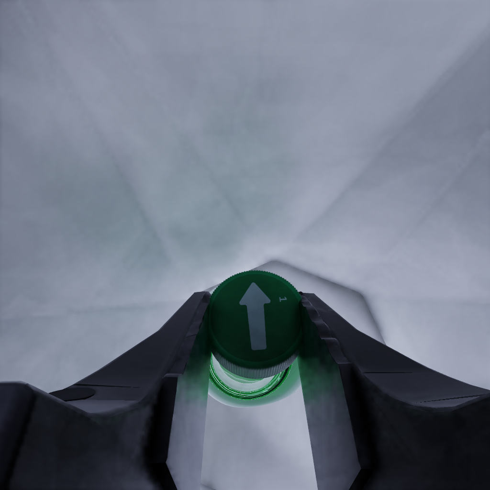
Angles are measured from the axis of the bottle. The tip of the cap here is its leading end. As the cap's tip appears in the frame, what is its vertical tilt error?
Tip tilted down
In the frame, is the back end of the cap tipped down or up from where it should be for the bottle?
up
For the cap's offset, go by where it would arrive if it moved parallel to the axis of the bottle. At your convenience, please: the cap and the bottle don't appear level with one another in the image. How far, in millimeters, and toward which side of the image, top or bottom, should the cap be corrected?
Toward the bottom, 9.0 mm
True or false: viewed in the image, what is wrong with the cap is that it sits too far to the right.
True
